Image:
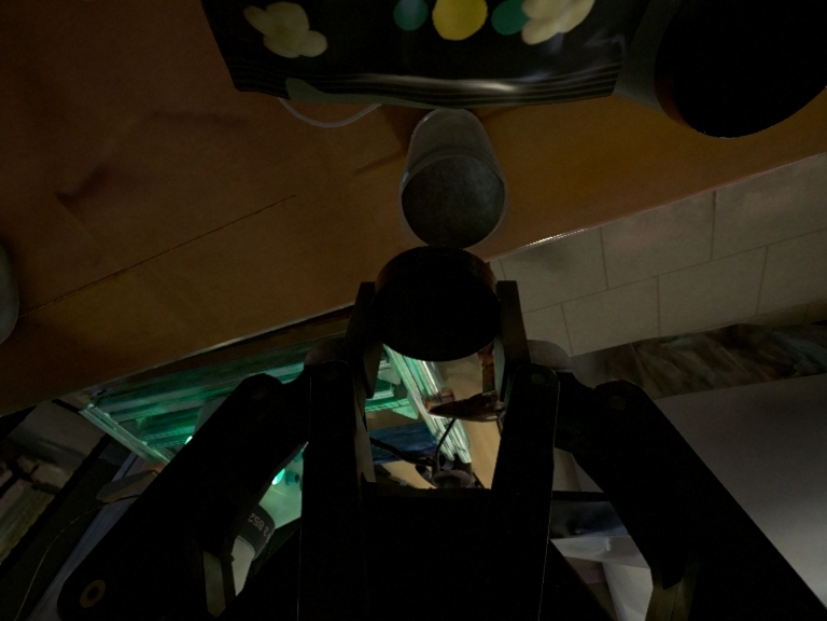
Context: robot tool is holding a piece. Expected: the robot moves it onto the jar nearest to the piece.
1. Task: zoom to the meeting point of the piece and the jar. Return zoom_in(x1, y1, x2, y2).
zoom_in(240, 60, 590, 410)
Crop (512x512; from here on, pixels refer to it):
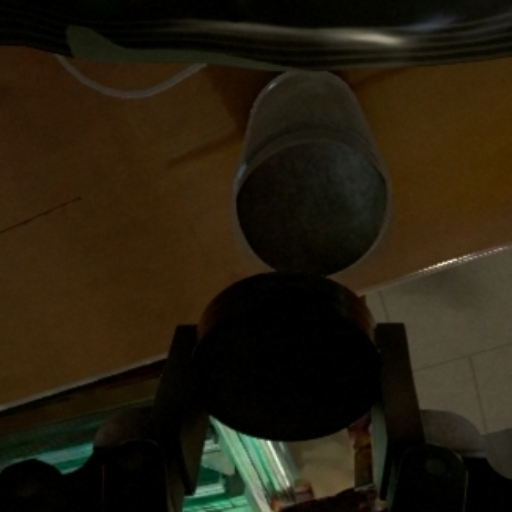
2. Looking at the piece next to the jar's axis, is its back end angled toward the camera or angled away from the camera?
away
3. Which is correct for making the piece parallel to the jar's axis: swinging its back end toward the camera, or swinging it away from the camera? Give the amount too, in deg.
toward, 7°
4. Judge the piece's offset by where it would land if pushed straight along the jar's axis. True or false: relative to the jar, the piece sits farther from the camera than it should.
True
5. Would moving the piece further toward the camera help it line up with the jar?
Yes
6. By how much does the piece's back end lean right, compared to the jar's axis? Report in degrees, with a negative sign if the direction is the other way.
0
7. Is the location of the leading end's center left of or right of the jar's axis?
left
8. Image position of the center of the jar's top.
[311, 213]
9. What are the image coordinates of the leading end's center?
[286, 345]
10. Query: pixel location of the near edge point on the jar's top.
[310, 137]
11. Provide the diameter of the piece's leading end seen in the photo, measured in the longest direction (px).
182 px
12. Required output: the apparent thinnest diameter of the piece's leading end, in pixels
136 px
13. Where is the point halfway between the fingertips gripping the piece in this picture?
[289, 350]
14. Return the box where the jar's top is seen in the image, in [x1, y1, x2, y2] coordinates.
[239, 137, 384, 278]
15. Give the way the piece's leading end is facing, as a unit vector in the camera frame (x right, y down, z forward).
[0.05, -0.70, 0.71]
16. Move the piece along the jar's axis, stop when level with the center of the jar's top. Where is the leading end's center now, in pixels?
[286, 296]
